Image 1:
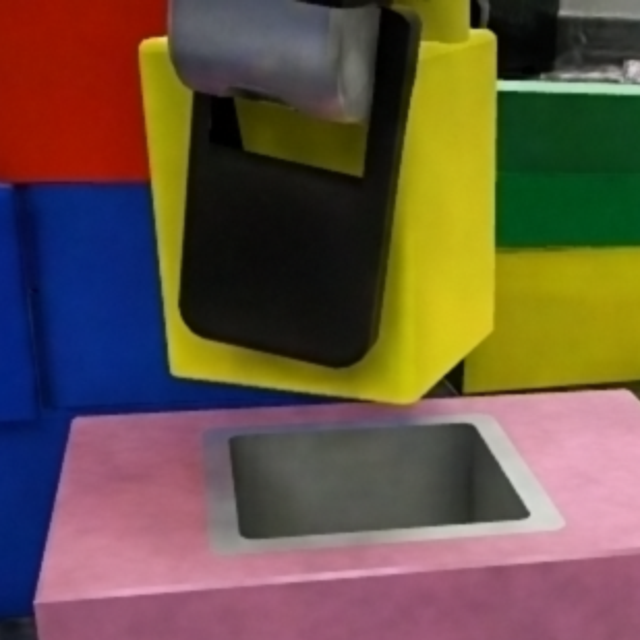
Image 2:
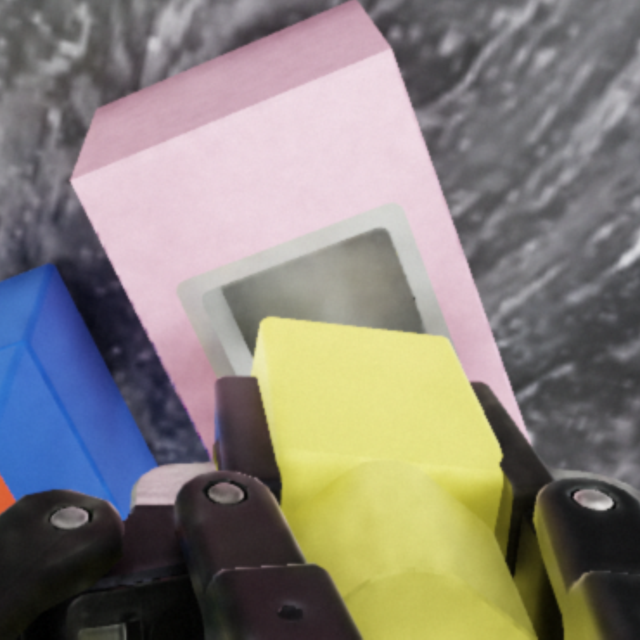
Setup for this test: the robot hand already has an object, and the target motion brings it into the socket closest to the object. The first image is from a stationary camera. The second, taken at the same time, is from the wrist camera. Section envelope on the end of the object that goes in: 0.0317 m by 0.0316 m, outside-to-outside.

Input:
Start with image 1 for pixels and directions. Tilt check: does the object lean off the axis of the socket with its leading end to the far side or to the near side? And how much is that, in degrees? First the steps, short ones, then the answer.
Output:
If it were straight, the object would be seen about 73° from end-on
It's seen about 72° from end-on
Its back end leans 73 - 72 = 1° to the near side, so its leading end points to the far side
Answer: 1° to the far side

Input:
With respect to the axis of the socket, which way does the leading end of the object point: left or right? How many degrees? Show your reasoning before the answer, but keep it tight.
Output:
Leading end at [340, 350]
20 mm back along its center line: [333, 192]
If it were straight, that would be at [336, 191]
The difference has a component of 2.9 px left
At about 8.36 px/mm, that's 2.9 / 8.36 = 0.3 mm
Its back end leans asin(0.3 / 20) = 1° that way, so its leading end points right
Answer: 1° right

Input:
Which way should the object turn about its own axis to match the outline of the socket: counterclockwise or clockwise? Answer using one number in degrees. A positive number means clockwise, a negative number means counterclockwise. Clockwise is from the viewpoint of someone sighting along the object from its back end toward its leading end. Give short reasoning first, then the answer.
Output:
Across its leading end, its midline runs from [228, 338] to [458, 364]
Matched to the socket, that would run from [213, 358] to [462, 343]
So it's rolled about 31° clockwise
Answer: -31

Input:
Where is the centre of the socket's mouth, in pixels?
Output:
[370, 474]

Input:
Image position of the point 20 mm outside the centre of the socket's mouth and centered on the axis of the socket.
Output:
[368, 328]

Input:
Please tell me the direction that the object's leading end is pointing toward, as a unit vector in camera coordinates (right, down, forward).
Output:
[-0.01, 0.91, 0.42]

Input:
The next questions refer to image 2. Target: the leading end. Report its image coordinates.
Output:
[338, 406]

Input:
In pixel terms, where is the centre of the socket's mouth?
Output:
[325, 341]

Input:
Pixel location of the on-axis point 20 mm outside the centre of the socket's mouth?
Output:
[337, 399]

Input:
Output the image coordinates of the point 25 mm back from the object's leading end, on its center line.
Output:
[362, 499]

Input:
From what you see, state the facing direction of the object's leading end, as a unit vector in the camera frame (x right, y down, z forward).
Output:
[0.02, -0.43, 0.90]

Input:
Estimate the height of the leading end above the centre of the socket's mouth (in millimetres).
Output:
17.0

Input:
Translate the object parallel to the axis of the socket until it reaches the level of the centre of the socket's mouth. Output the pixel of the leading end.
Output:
[328, 357]

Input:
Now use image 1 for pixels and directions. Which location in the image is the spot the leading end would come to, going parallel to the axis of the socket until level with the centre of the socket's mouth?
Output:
[343, 474]

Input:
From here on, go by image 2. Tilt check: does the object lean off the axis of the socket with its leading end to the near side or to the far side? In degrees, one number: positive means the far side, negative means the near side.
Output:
-1

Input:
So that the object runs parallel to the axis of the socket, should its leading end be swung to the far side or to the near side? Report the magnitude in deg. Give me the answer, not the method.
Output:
1° to the far side
